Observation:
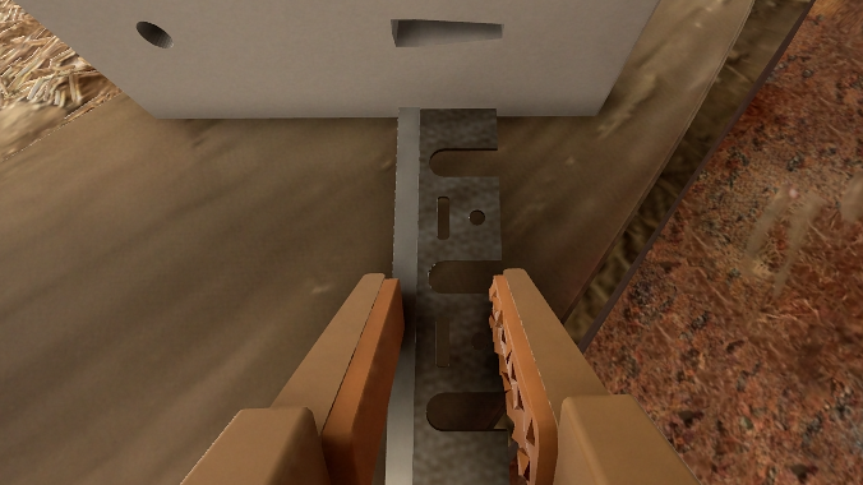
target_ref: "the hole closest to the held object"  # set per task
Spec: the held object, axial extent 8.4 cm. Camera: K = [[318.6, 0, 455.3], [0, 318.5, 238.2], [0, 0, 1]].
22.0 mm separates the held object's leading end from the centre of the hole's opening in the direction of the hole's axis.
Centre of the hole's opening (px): (447,33)
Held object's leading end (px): (447,110)
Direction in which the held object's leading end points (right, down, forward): [-0.01, -0.98, 0.21]
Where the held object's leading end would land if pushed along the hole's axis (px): (447,48)
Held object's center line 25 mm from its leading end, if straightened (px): (446,197)
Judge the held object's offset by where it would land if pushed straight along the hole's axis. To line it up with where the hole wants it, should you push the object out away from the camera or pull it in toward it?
Pull in
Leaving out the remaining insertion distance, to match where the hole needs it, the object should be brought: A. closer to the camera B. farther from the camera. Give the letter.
A
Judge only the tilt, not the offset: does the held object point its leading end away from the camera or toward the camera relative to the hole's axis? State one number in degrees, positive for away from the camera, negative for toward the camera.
-9.9
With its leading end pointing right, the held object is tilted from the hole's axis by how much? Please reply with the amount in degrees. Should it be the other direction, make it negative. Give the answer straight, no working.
-0.4
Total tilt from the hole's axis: 9.9°
